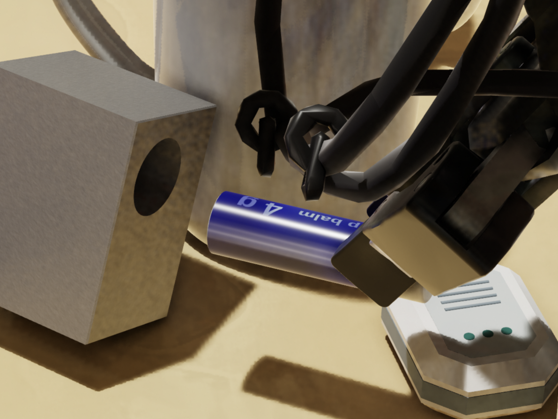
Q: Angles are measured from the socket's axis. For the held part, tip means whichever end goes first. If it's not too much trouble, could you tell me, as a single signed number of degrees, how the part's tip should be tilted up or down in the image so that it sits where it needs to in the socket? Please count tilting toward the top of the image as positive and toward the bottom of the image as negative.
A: +9°

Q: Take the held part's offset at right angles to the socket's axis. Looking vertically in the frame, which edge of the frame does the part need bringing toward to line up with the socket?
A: The top edge

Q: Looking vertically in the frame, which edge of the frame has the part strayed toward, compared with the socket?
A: The bottom edge

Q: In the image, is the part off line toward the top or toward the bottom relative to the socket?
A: Toward the bottom

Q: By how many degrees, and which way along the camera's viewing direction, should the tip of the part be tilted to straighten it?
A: 7° away from the camera
